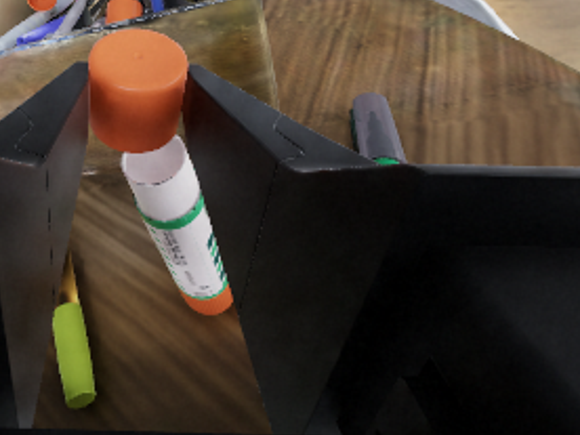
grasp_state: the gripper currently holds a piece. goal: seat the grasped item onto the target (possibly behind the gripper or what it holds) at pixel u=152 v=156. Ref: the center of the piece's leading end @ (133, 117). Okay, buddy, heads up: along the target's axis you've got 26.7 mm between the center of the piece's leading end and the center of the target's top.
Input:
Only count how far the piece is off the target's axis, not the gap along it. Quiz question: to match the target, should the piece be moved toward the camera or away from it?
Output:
Away from it

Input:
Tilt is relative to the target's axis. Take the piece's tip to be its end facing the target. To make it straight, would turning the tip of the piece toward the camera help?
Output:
Yes

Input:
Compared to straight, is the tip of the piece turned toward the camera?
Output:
No

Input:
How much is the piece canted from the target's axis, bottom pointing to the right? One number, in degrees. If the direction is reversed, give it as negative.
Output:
-19

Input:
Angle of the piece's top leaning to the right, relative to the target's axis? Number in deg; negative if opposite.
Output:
19
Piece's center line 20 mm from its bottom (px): (137, 65)
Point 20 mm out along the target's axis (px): (135, 116)
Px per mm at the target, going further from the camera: 2.3
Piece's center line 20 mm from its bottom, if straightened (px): (111, 66)
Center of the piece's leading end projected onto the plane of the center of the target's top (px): (157, 172)
